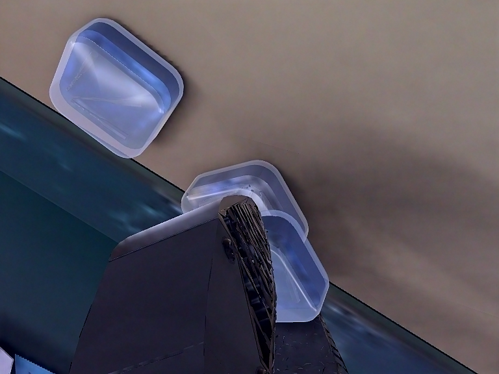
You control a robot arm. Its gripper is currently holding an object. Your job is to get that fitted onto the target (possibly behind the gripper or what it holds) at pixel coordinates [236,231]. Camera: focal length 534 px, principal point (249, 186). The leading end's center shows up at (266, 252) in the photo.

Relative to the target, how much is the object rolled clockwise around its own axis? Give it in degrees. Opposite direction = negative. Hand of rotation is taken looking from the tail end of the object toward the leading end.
1.2
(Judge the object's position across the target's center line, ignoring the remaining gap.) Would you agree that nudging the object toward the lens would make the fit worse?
Yes
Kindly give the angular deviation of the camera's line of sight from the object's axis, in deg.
51.4°
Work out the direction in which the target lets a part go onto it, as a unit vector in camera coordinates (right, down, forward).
[0.36, -0.62, 0.70]
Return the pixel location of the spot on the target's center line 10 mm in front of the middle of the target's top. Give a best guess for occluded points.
(225, 252)
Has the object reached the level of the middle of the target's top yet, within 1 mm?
no
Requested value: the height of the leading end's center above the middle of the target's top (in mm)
6 mm
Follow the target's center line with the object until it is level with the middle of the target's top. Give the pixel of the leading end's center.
(272, 240)
